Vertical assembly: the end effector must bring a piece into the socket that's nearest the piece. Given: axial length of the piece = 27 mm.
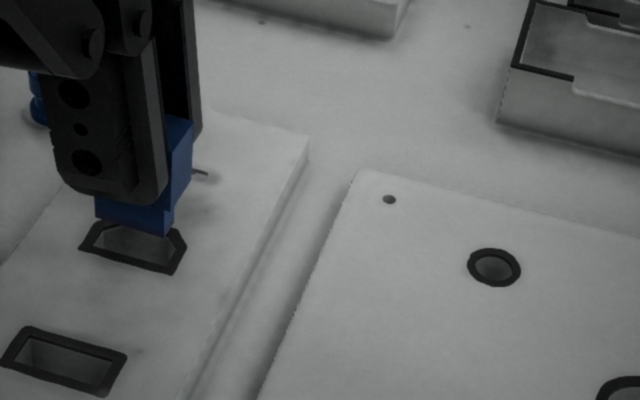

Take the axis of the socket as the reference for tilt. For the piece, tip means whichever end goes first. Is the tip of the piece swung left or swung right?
It's swung left.
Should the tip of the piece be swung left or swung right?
It should be swung right.
